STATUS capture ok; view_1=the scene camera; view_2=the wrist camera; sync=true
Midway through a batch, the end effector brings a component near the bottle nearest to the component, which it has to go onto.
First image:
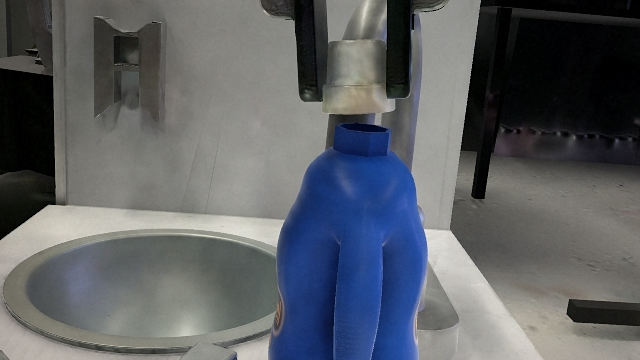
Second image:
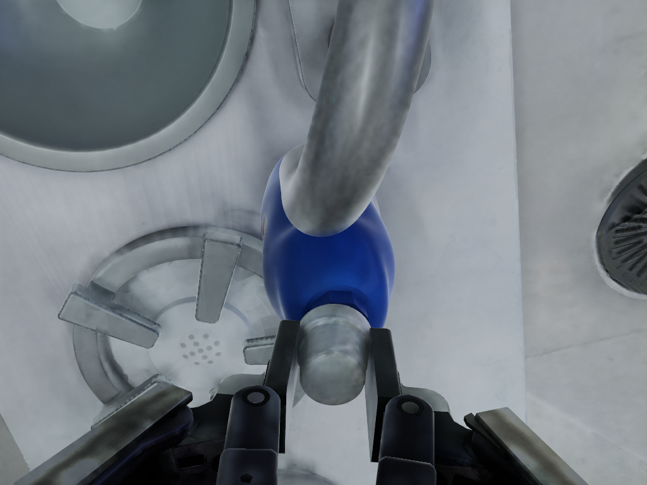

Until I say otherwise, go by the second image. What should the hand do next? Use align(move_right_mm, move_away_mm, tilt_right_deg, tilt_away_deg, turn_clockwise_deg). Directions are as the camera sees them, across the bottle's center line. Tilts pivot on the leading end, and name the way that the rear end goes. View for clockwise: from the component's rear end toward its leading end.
align(2.3, 0.3, 6, 2, 0)
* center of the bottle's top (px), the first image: (363, 127)
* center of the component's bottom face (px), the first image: (358, 111)
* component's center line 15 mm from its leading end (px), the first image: (357, 66)
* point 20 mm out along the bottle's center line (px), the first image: (369, 68)
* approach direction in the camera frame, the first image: [-0.08, 0.97, 0.24]
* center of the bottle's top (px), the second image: (339, 327)
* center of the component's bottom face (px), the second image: (334, 336)
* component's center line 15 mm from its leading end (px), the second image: (333, 363)
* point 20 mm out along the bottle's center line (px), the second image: (346, 363)
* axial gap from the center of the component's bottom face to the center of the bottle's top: 5.3 mm
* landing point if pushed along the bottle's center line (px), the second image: (332, 327)
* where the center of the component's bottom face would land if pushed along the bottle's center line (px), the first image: (357, 126)
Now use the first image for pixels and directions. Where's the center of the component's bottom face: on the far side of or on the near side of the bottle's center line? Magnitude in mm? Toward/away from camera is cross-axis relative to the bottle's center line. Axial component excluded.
far side, 0.1 mm
